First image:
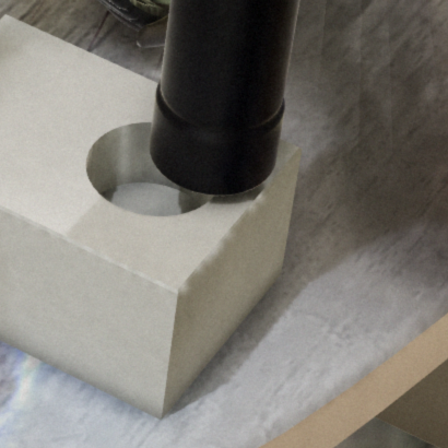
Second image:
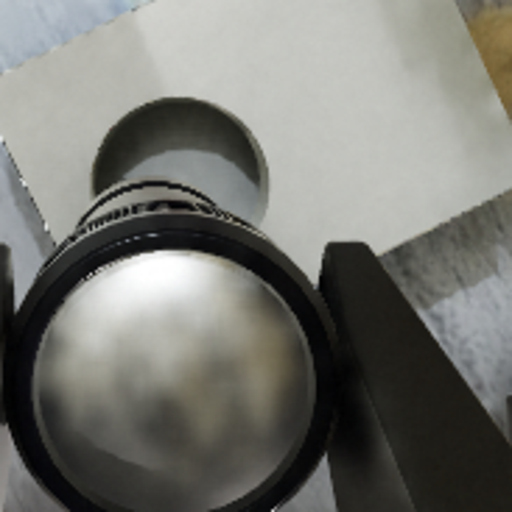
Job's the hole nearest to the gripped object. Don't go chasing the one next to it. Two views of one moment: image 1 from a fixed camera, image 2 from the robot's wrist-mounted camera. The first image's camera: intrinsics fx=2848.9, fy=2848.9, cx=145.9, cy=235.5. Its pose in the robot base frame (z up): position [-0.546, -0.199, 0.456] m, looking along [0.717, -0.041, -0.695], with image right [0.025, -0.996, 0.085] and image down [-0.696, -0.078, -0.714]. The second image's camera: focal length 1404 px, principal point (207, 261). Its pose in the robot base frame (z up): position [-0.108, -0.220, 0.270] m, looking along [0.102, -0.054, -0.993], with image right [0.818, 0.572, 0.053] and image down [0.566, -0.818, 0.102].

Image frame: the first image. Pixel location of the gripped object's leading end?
(212, 153)
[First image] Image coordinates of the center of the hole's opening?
(154, 168)
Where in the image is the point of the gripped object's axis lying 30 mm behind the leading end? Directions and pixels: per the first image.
(228, 47)
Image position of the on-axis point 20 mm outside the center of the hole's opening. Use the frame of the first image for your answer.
(162, 99)
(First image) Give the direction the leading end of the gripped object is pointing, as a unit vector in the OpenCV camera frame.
[-0.09, 0.72, 0.69]
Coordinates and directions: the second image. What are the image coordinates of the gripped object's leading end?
(153, 259)
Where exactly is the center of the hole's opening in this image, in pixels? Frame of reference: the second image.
(180, 186)
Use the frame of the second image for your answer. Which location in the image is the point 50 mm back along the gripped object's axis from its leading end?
(160, 303)
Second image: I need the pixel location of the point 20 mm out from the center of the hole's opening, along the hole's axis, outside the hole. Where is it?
(184, 192)
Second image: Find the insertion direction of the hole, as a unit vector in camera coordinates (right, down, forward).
[-0.05, -0.10, 0.99]
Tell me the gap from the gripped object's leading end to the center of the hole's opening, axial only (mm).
3 mm
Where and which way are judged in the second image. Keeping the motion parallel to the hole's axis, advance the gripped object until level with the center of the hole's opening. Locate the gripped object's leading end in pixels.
(153, 257)
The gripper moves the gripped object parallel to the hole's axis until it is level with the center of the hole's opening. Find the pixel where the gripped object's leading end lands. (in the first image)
(211, 163)
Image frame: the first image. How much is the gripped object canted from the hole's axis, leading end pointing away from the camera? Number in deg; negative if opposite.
-0.5
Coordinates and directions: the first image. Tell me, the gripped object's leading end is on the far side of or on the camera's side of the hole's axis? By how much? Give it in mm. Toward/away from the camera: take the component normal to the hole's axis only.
far side, 4 mm
